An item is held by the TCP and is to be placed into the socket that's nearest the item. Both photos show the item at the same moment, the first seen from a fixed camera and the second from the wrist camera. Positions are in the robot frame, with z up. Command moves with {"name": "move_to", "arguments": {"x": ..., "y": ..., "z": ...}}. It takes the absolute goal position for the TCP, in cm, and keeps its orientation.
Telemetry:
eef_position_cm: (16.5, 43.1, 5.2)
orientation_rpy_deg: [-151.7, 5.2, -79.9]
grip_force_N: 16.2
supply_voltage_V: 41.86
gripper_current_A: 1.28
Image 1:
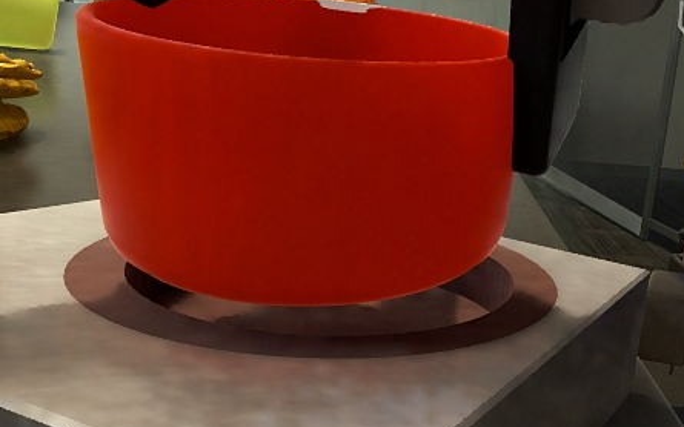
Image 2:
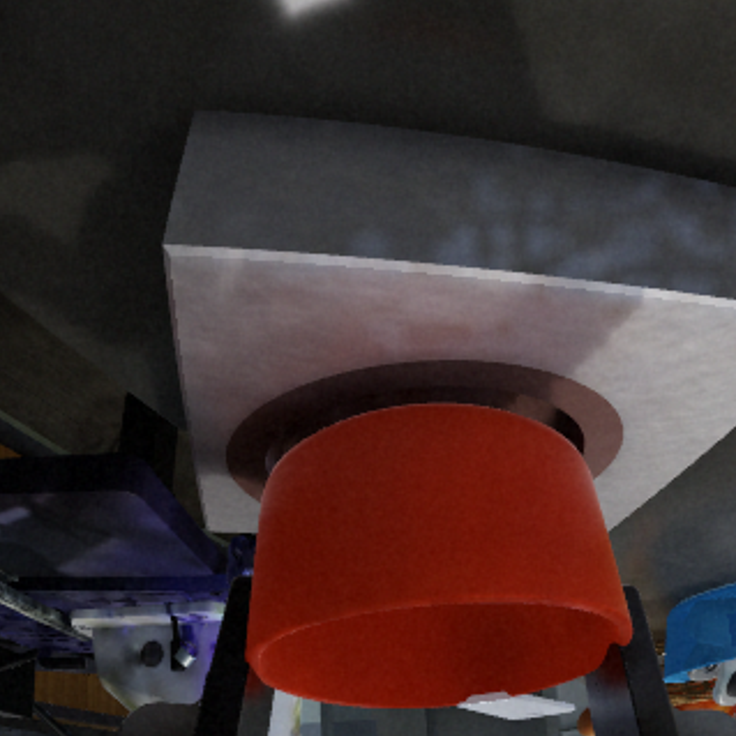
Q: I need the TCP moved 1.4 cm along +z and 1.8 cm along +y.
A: {"name": "move_to", "arguments": {"x": 16.5, "y": 44.9, "z": 6.6}}

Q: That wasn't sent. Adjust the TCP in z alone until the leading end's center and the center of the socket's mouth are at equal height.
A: {"name": "move_to", "arguments": {"x": 16.5, "y": 43.1, "z": 4.4}}
